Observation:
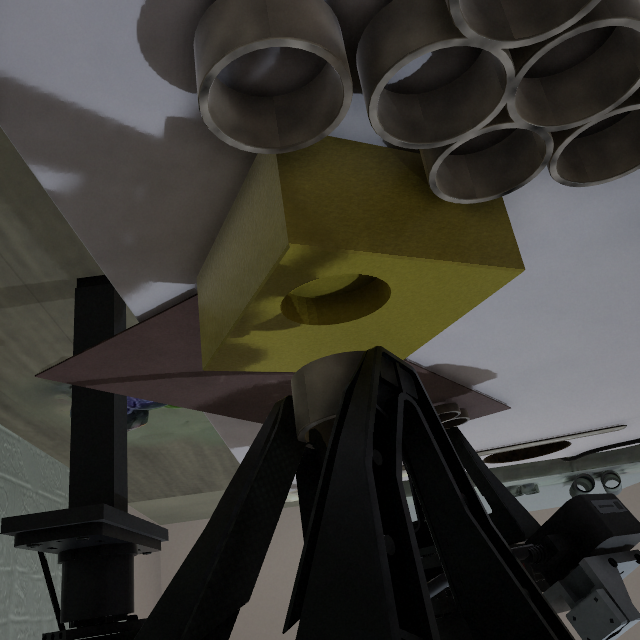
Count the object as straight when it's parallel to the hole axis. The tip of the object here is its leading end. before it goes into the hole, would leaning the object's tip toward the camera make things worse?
no

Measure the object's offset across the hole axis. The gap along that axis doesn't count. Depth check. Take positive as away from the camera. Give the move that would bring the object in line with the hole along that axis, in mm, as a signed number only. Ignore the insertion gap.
-3

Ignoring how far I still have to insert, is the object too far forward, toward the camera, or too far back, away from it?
It's too far back.
